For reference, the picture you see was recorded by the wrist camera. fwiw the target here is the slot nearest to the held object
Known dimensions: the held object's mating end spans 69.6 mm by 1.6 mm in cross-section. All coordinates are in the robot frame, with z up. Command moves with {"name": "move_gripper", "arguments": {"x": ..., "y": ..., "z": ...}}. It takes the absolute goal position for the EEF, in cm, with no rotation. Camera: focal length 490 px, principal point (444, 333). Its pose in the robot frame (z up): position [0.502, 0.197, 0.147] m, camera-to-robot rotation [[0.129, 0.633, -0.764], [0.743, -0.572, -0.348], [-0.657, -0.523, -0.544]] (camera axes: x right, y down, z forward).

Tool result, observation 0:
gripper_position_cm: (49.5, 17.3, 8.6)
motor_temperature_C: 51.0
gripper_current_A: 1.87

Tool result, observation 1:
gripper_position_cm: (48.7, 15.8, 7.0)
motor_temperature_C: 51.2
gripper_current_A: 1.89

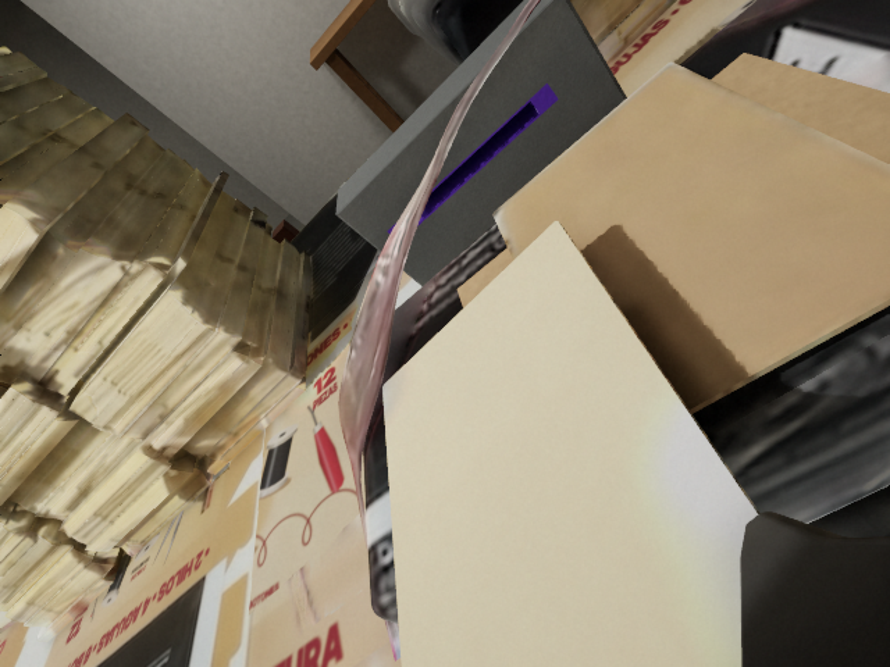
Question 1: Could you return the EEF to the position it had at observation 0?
{"name": "move_gripper", "arguments": {"x": 49.5, "y": 17.3, "z": 8.6}}

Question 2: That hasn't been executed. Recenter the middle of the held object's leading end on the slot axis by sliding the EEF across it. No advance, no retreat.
{"name": "move_gripper", "arguments": {"x": 48.7, "y": 17.1, "z": 5.7}}

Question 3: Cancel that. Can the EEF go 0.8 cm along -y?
{"name": "move_gripper", "arguments": {"x": 48.7, "y": 15.0, "z": 7.0}}
